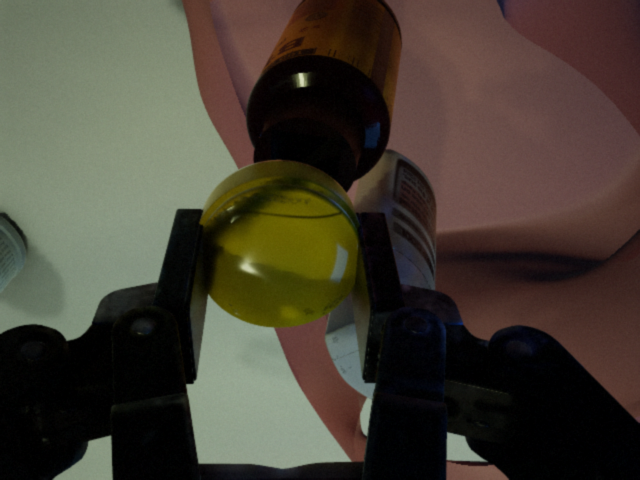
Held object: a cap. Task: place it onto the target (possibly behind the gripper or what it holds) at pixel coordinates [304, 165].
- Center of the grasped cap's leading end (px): (279, 232)
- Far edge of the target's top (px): (291, 205)
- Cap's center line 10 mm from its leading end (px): (279, 253)
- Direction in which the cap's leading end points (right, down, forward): [-0.07, -0.51, 0.86]
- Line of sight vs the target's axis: 32°
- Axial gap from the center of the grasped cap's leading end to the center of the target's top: 39.9 mm
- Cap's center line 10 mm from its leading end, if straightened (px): (270, 257)
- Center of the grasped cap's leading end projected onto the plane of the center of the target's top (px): (305, 154)
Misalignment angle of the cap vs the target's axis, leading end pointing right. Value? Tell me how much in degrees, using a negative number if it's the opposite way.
-10
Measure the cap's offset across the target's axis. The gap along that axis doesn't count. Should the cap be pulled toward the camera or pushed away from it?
pushed
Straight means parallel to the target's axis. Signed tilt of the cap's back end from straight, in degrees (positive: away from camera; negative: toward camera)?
-10°
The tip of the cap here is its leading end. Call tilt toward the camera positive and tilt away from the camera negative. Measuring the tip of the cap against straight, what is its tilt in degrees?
-10°
